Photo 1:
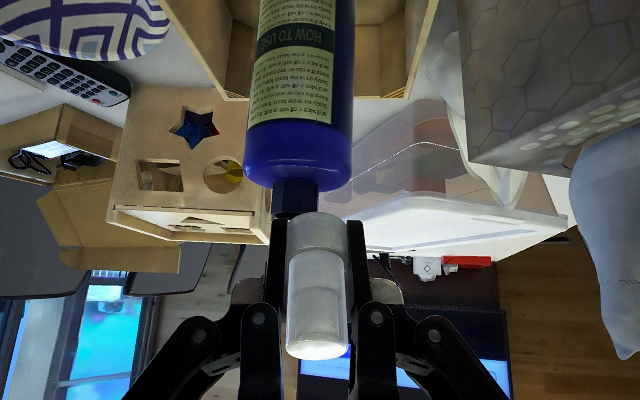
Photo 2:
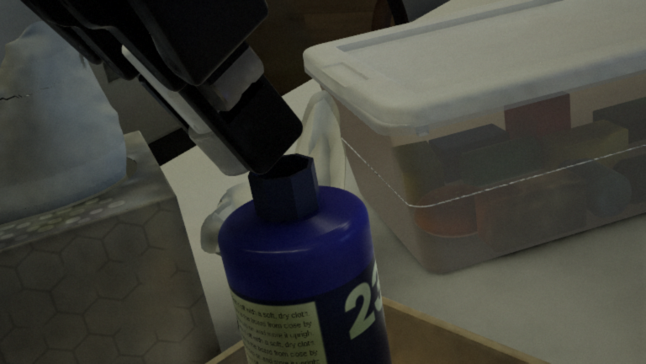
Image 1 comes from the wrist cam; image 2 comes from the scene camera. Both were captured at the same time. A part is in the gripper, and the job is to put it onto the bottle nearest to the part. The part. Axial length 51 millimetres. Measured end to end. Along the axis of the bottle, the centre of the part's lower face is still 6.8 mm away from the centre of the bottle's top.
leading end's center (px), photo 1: (316, 231)
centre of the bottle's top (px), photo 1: (294, 216)
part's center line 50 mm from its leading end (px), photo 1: (317, 348)
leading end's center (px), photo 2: (253, 144)
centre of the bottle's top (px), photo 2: (280, 166)
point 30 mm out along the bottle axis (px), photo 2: (261, 77)
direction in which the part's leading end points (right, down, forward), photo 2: [0.55, 0.64, 0.54]
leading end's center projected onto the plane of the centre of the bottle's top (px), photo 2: (258, 163)
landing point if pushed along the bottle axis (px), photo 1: (317, 216)
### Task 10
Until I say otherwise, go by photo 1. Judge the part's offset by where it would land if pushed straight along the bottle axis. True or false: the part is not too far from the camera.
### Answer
True
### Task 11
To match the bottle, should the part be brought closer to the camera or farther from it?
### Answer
Farther
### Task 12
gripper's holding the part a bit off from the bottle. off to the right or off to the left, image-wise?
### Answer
to the right
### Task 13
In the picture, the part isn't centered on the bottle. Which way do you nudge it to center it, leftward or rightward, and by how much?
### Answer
Leftward, 10.0 mm
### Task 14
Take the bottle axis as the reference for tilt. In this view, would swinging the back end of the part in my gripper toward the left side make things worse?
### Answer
No
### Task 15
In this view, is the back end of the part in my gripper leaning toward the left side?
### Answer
No
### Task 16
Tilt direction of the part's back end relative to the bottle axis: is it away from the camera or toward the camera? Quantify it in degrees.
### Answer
toward, 28°
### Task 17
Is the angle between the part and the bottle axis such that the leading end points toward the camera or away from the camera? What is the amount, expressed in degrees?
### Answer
away, 28°
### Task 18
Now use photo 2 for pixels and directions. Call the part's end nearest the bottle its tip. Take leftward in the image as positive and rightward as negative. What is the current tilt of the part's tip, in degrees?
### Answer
-26°
